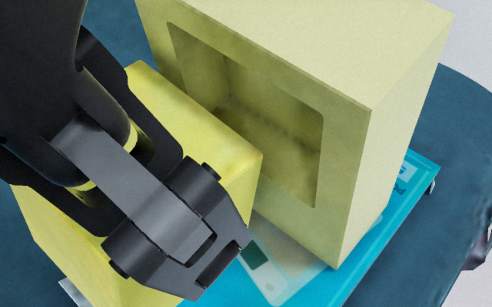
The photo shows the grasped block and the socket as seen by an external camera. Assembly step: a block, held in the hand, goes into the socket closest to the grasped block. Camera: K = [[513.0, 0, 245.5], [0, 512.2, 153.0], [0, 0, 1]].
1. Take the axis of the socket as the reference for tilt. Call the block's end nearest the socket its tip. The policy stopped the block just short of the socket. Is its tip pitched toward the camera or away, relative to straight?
Its tip is pitched away from the camera.
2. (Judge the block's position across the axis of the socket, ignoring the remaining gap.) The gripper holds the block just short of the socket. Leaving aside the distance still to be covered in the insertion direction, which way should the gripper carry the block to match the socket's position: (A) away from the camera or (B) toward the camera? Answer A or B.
B
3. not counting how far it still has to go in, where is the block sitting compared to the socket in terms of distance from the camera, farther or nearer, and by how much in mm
farther, 31.3 mm
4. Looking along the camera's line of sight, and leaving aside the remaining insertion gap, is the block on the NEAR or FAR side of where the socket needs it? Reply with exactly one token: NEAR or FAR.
FAR
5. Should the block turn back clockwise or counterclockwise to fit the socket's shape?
counterclockwise
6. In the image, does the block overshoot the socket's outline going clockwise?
Yes.
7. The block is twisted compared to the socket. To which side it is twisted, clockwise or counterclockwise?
Clockwise
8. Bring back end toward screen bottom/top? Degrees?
Toward screen bottom, 8°
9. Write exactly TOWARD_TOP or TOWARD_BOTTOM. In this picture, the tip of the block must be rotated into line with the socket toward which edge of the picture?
TOWARD_TOP
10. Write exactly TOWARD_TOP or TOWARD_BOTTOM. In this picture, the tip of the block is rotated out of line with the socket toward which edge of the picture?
TOWARD_BOTTOM
